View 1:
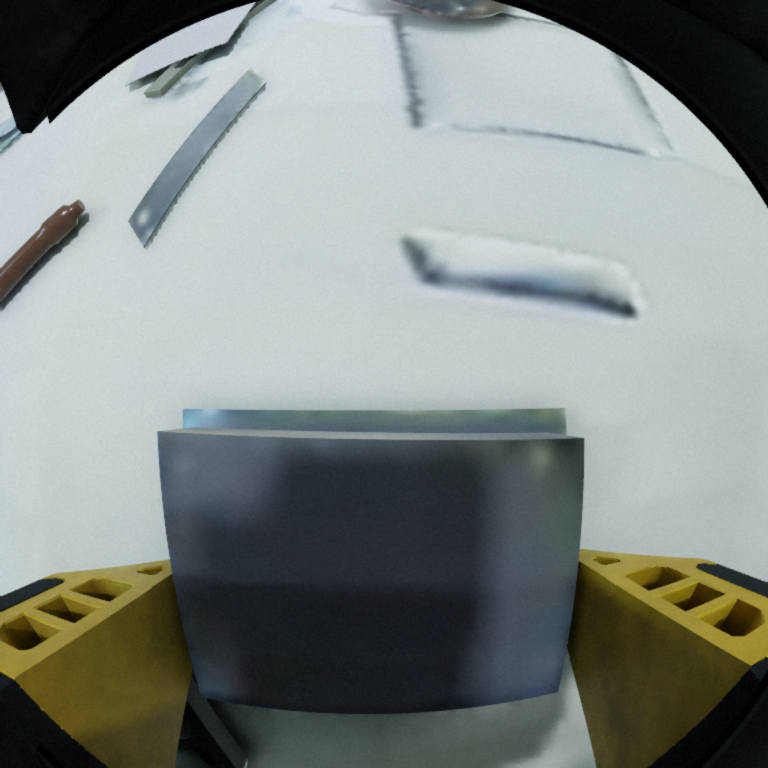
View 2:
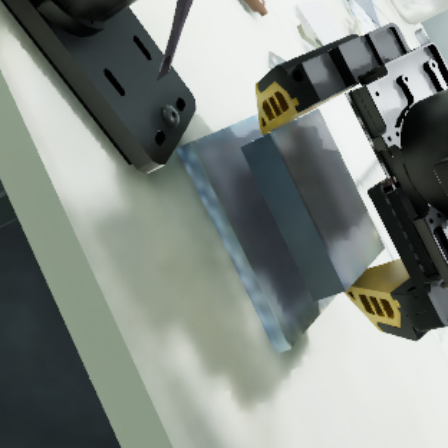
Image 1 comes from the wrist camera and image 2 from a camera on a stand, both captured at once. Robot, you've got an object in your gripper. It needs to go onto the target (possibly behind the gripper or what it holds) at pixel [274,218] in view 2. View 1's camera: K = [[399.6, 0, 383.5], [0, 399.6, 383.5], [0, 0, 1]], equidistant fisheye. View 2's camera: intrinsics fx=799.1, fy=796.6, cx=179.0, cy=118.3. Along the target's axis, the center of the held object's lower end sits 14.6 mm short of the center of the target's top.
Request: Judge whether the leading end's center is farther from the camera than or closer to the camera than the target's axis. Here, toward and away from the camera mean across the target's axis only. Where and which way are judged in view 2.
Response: farther
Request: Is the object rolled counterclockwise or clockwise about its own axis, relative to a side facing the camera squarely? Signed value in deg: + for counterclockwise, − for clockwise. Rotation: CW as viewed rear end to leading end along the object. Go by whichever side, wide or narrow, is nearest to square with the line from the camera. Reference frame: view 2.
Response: 5.8
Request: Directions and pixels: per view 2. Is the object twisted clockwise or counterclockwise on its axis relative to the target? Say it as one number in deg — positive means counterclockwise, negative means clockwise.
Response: -0.3
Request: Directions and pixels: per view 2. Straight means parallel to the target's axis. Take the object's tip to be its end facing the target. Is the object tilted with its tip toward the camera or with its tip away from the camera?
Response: It's tilted 4.0° with its tip away from the camera.
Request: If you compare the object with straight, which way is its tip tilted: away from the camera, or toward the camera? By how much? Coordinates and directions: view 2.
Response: Away from the camera, 4.0 degrees
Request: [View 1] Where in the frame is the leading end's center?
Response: [374, 563]
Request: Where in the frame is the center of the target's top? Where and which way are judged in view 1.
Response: [375, 576]
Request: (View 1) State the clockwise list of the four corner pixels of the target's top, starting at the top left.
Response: [182, 408], [566, 403], [550, 687], [208, 690]
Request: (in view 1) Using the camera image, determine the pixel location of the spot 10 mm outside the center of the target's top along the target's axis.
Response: [375, 589]
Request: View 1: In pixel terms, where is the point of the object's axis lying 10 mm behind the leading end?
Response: [374, 579]
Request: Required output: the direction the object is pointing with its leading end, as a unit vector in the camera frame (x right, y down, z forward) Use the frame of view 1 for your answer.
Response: [-0.02, 0.05, 1.00]
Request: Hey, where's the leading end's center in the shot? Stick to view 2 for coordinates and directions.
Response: [301, 204]
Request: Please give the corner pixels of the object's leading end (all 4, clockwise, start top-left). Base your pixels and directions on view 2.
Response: [238, 144], [291, 120], [358, 258], [313, 301]
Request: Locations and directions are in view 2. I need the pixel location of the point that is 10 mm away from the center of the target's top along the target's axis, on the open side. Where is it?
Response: [289, 212]
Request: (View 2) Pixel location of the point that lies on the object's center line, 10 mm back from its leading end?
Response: [316, 198]
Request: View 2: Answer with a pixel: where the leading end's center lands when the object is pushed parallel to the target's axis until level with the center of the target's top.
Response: [280, 213]
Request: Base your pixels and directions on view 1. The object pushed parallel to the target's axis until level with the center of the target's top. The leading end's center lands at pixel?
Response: [375, 547]
